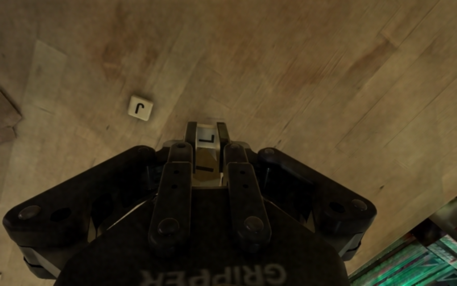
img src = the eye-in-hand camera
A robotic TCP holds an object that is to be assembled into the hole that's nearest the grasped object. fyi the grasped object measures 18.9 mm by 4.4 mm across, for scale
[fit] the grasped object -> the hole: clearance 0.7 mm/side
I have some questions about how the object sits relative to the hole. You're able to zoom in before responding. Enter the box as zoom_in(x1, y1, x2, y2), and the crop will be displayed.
zoom_in(140, 110, 240, 210)
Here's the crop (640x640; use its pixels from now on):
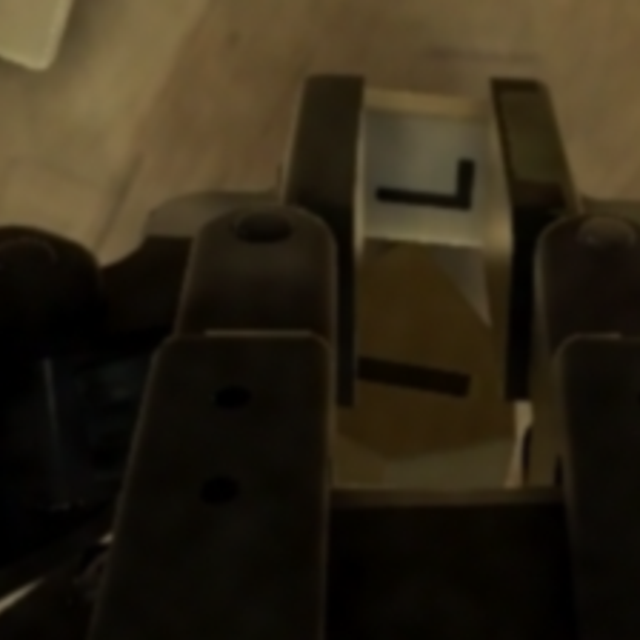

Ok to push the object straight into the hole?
Not yet. Swing the object's rear end 8° right and 11° away from the camera, pivoting on its leading end. Twist it 3° counterclockwise, as seen from its rear end. Shift the object 4.8 mm away from the camera. Then push it straight in.

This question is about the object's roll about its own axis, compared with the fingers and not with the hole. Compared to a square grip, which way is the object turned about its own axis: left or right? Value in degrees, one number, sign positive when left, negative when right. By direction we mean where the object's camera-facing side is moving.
7

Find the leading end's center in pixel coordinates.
[426, 234]

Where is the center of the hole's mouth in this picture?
[396, 374]

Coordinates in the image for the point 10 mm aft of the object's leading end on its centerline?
[429, 167]

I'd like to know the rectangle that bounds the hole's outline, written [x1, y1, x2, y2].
[318, 349, 471, 398]

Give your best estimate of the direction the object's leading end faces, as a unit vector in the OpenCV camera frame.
[-0.09, 0.80, 0.59]

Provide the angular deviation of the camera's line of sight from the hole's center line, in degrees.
57

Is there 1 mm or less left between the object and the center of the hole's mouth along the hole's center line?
no

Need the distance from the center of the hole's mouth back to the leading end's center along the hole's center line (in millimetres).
24.0

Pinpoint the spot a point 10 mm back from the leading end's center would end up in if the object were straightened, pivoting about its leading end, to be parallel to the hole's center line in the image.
[442, 162]

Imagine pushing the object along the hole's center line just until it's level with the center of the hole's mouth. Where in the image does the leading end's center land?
[393, 393]

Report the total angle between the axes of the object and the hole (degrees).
13
